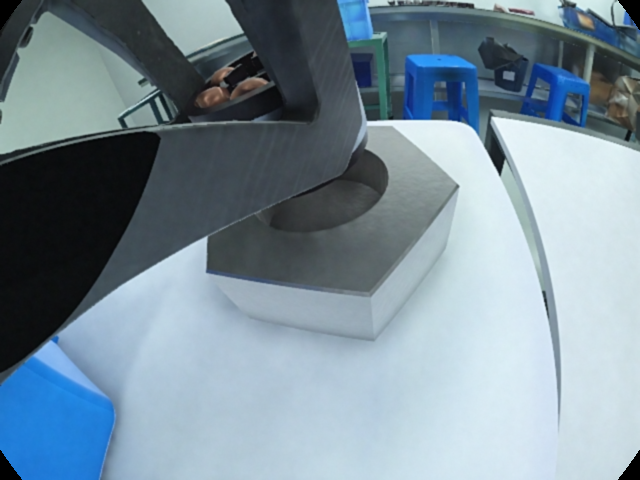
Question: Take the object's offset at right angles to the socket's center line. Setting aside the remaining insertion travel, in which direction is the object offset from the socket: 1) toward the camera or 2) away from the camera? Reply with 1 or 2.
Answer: 2
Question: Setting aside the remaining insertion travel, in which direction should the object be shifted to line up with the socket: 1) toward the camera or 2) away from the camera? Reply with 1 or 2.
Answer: 1
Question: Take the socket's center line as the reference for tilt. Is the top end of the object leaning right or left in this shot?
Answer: Left.
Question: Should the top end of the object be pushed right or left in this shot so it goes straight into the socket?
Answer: Right.
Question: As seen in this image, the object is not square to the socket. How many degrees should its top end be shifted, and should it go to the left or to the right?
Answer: 8 degrees, to the right
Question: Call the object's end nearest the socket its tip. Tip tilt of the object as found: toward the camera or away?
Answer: As found, the tip is tilted 8° away from the camera.
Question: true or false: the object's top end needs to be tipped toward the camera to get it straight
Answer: false
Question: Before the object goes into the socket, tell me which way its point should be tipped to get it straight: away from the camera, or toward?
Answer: Toward
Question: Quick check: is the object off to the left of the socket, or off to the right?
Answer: It's off to the left.
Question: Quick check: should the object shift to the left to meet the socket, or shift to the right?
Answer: It should shift to the right.
